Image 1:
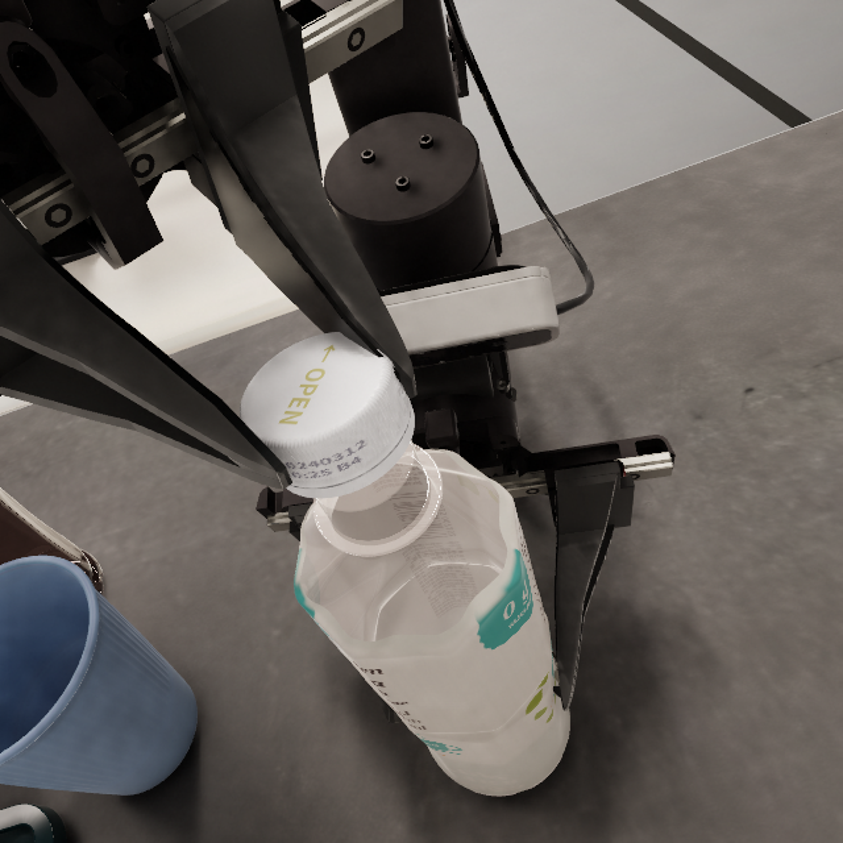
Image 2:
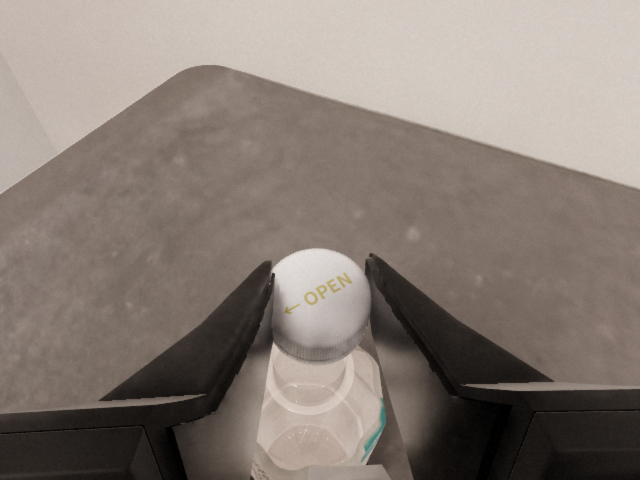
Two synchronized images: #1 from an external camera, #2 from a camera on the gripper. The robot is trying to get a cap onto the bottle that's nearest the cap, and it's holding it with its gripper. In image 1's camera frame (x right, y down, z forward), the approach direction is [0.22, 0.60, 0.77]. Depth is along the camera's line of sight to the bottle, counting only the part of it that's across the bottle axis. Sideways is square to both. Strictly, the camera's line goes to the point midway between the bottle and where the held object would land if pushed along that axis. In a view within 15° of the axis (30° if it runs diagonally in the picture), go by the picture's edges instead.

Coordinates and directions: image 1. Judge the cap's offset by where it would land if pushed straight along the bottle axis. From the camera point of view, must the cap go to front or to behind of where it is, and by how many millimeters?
To behind, 4.6 mm
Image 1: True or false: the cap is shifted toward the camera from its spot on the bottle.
True
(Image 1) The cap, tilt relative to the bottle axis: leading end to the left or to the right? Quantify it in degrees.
Right, 0.8°
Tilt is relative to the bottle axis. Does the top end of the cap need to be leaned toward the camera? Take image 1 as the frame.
Yes
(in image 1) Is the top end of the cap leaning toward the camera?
No
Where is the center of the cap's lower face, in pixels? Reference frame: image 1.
(342, 437)
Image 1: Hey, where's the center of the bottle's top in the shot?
(359, 462)
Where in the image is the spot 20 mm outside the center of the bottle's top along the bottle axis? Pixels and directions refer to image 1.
(329, 405)
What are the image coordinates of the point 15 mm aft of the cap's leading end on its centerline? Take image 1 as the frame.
(312, 383)
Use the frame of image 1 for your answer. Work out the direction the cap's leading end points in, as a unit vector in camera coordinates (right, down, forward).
[0.28, 0.66, 0.69]
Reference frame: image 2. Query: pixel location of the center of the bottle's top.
(309, 350)
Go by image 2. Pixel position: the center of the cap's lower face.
(316, 315)
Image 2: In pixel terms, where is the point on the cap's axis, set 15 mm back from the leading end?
(316, 293)
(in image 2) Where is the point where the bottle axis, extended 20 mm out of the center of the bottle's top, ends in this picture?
(310, 320)
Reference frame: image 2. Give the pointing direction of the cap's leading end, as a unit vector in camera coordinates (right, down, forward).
[-0.01, 0.55, 0.84]
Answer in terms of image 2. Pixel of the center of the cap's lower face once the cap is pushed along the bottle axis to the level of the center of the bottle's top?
(315, 338)
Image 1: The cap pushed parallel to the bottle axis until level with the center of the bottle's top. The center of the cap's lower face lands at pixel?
(364, 478)
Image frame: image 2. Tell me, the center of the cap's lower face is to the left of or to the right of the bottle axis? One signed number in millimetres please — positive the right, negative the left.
1.8
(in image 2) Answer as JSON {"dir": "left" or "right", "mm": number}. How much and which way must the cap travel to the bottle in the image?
{"dir": "left", "mm": 1.8}
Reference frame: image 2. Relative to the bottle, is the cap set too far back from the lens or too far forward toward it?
Too far back from the lens, 4.3 mm.
